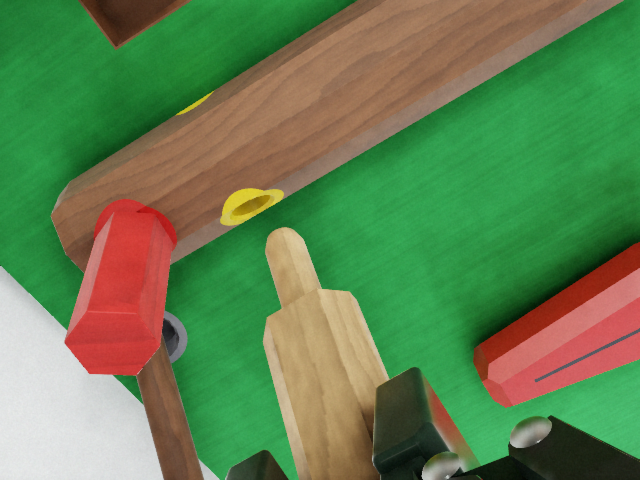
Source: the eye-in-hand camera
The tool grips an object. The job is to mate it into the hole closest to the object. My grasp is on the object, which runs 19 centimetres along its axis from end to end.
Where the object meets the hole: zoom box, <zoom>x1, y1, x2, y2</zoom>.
<zoom>130, 140, 370, 380</zoom>
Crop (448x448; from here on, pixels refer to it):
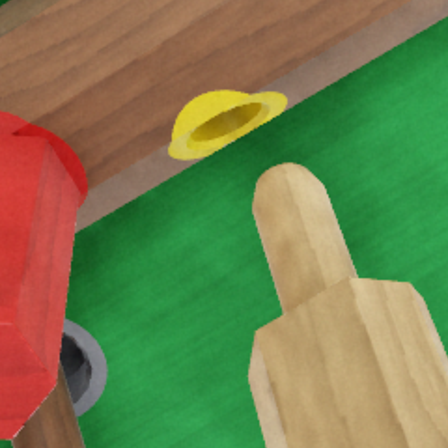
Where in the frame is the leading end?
(283, 183)
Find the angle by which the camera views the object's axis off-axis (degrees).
43.7
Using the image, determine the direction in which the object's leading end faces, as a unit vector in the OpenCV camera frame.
[-0.26, -0.66, 0.71]
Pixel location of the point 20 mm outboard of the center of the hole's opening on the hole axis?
(306, 290)
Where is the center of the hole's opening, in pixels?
(228, 125)
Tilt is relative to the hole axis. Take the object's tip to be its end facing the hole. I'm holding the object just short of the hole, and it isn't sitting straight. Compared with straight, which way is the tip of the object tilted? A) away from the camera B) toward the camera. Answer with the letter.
A
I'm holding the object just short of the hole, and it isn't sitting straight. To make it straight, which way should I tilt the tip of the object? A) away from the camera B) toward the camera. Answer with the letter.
B
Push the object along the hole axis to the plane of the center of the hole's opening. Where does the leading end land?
(250, 114)
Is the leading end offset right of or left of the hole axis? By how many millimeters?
2.7 mm right
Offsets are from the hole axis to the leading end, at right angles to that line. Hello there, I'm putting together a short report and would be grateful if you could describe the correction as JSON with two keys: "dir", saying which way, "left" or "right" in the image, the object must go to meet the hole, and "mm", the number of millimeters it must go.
{"dir": "left", "mm": 2.7}
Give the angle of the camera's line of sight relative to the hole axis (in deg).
71.5
